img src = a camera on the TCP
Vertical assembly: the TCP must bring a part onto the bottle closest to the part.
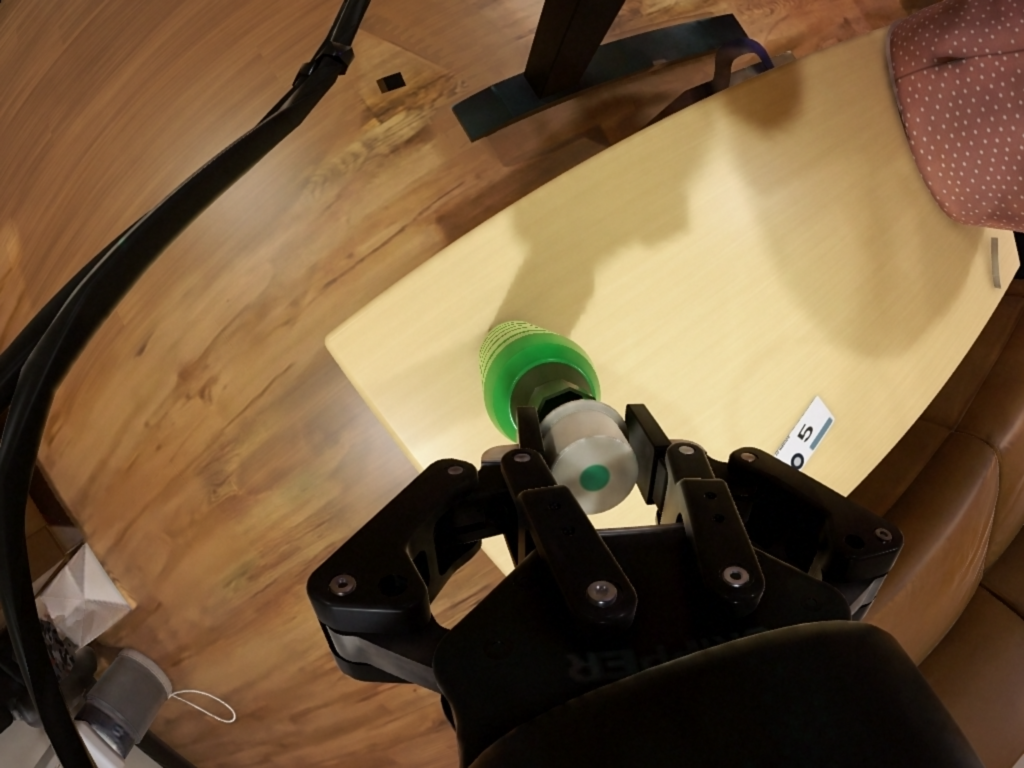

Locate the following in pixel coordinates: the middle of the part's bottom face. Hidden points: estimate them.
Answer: [580, 444]
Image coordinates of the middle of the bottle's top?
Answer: [567, 423]
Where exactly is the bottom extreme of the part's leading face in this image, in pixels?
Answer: [577, 486]
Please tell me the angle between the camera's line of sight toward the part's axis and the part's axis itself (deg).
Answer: 30 deg
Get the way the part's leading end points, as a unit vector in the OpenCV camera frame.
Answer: [-0.06, -0.34, 0.94]
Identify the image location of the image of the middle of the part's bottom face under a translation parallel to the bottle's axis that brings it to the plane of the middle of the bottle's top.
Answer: [572, 433]
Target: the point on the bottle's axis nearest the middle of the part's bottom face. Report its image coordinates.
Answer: [576, 434]
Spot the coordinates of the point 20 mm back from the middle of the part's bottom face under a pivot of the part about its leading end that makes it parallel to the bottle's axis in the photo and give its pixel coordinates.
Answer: [595, 463]
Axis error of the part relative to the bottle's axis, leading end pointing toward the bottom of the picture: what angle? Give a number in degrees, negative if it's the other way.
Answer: -9
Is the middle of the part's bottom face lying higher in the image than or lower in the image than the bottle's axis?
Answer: lower
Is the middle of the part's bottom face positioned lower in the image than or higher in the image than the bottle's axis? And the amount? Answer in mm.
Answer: lower, 4.1 mm
